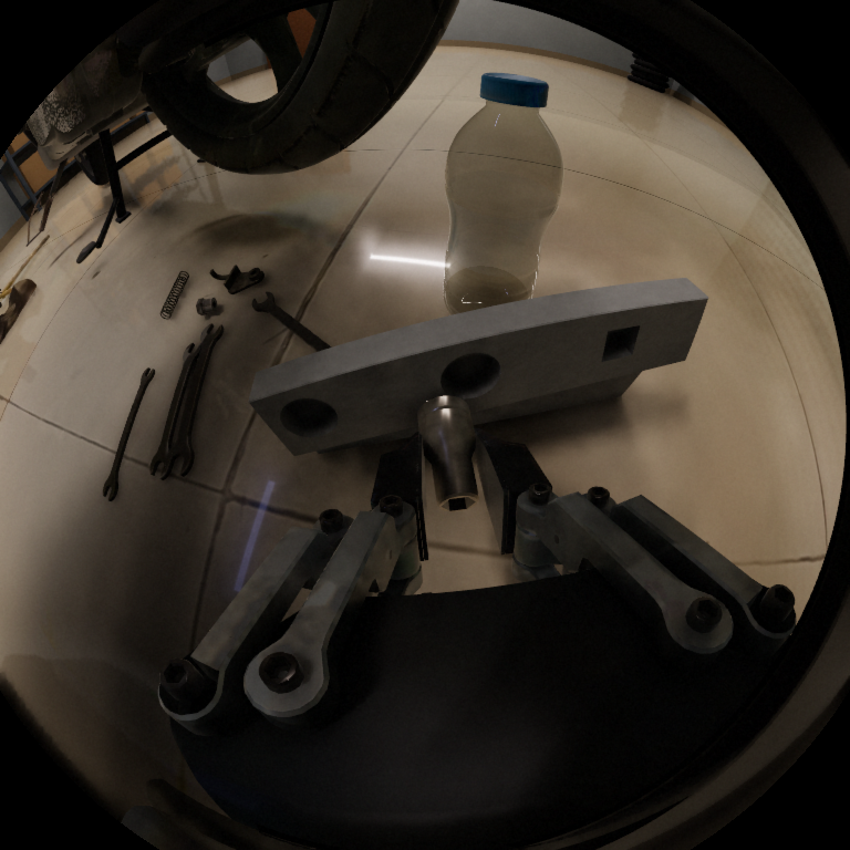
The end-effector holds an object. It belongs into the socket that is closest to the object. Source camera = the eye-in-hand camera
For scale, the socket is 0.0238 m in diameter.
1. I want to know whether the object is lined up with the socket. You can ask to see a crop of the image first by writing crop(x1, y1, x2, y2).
crop(320, 270, 550, 500)
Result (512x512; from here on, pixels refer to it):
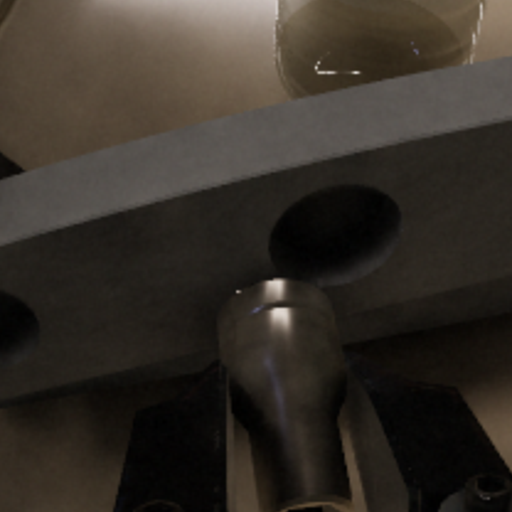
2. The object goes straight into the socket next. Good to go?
No. Swing the object's rear end 3° to the right, pivoting on its leading end. Shift the object 14.4 mm to the right and 12.0 mm nearer to the camera. Then slide it straight in.
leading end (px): (273, 310)
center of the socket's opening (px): (336, 238)
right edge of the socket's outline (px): (403, 219)
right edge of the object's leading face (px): (327, 297)
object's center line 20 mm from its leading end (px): (289, 401)
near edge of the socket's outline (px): (324, 187)
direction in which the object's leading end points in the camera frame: [-0.10, -0.79, 0.60]
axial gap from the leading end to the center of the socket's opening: 1.2 mm
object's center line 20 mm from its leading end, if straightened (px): (295, 398)
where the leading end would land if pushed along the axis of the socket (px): (272, 305)
